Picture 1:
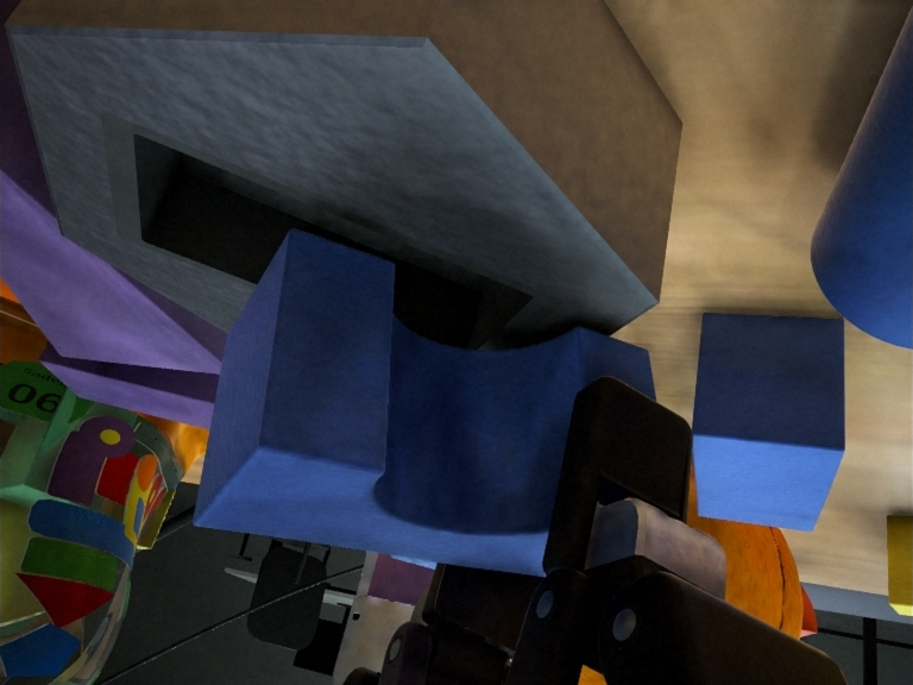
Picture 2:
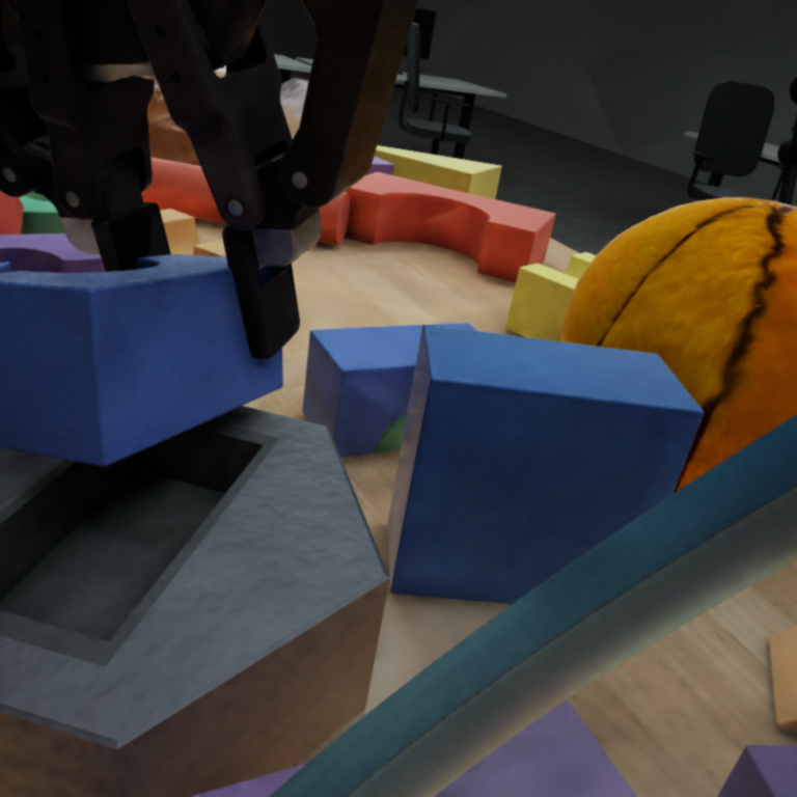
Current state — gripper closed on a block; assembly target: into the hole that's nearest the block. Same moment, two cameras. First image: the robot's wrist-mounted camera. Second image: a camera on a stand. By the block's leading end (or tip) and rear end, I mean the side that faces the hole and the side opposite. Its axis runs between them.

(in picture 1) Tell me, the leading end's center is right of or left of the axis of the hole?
right
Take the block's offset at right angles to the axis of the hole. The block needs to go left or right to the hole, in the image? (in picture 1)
Left
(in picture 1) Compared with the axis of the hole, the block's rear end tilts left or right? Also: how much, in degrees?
right, 12 degrees
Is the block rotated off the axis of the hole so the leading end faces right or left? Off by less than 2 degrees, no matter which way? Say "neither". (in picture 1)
left
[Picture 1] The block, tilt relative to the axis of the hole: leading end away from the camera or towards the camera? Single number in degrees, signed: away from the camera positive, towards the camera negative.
8
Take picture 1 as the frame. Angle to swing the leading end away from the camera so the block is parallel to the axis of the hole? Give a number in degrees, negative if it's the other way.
-8
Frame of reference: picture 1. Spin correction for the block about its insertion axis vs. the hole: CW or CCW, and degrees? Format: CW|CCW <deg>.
CCW 9
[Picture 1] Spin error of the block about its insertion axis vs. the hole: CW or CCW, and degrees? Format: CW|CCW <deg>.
CW 9
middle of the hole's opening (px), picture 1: (326, 267)
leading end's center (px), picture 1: (441, 341)
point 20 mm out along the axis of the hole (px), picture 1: (294, 354)
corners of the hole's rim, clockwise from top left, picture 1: (133, 132), (535, 297), (463, 362), (141, 241)
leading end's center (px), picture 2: (150, 411)
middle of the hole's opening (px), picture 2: (124, 503)
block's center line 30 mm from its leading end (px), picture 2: (142, 297)
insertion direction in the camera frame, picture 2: [-0.15, 0.87, 0.47]
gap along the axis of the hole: 10.0 mm
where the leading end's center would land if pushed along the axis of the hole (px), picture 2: (151, 444)
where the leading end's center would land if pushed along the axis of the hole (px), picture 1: (453, 298)
